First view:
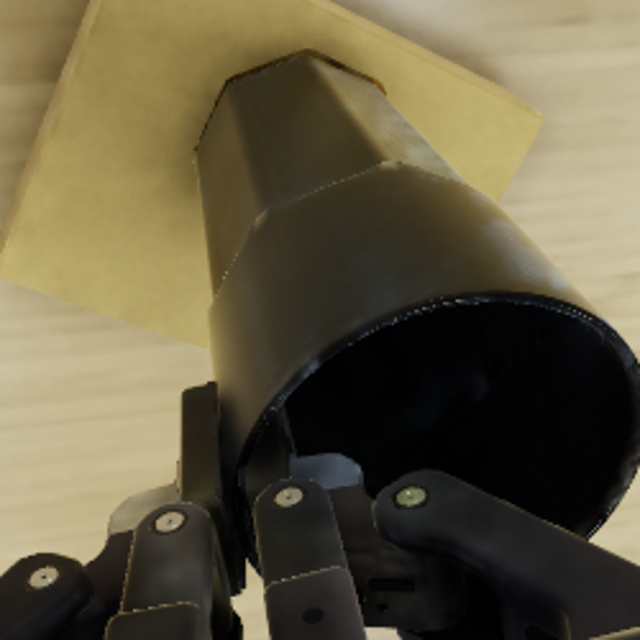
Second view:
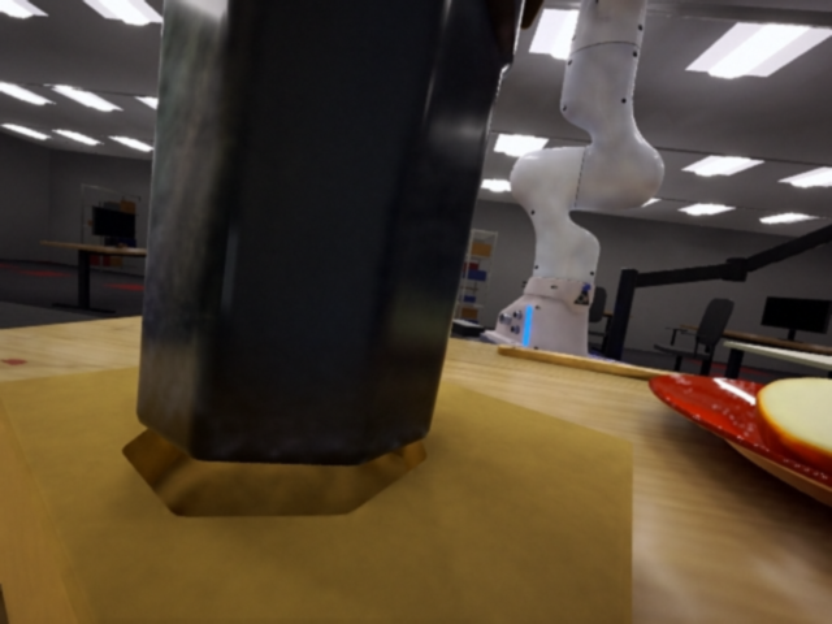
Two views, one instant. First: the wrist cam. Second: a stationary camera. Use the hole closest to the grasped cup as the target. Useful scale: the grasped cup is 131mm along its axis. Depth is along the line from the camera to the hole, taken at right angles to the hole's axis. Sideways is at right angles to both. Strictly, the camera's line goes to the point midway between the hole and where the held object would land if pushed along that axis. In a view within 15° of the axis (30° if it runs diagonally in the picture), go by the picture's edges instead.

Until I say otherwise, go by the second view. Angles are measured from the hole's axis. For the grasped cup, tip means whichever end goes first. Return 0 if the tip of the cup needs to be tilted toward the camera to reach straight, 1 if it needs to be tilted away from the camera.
1
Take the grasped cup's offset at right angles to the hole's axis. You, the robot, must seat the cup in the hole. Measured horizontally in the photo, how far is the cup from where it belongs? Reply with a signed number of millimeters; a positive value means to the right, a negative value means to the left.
+1 mm
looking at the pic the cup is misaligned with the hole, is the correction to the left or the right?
to the left
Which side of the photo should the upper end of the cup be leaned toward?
The left.
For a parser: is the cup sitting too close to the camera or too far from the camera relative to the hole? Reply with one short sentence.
It is too close to the camera.
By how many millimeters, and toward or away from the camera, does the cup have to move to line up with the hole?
4 mm away from the camera.
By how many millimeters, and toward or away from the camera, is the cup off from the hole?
4 mm toward the camera.
